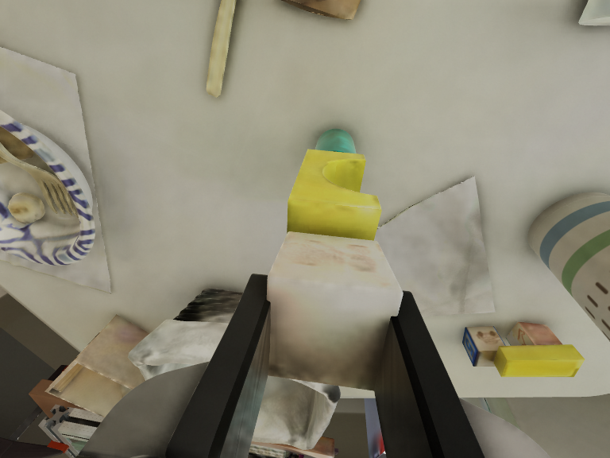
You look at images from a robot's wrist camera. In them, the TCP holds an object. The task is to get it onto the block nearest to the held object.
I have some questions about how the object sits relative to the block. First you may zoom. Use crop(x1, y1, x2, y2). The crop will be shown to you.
crop(120, 130, 400, 410)
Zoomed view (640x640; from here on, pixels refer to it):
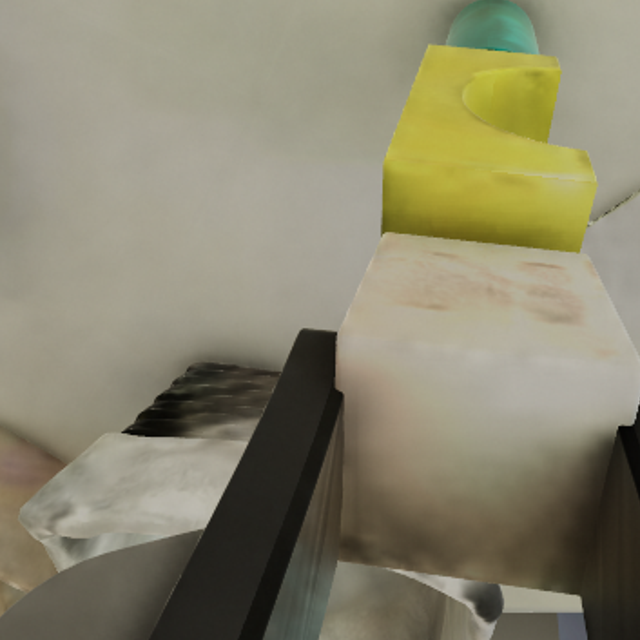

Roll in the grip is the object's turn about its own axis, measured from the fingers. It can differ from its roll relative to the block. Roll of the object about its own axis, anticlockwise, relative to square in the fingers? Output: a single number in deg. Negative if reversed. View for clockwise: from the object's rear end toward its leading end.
-0.6

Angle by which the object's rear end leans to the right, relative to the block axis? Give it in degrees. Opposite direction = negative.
+1.1

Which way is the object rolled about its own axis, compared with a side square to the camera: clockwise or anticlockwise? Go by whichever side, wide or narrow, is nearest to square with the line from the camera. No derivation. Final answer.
clockwise

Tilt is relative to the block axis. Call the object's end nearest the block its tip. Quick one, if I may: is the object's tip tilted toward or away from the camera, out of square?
Away

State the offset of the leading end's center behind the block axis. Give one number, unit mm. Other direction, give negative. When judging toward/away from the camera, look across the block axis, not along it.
+8.0

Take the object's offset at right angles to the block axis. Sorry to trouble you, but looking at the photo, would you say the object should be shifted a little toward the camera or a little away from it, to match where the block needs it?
toward
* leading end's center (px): (473, 331)
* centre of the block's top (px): (477, 256)
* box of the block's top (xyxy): [377, 156, 600, 340]
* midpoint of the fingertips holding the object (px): (472, 405)
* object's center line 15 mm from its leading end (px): (473, 394)
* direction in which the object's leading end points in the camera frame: [0.09, -0.33, 0.94]
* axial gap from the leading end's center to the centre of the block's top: 7.7 mm
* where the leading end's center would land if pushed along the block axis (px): (475, 298)
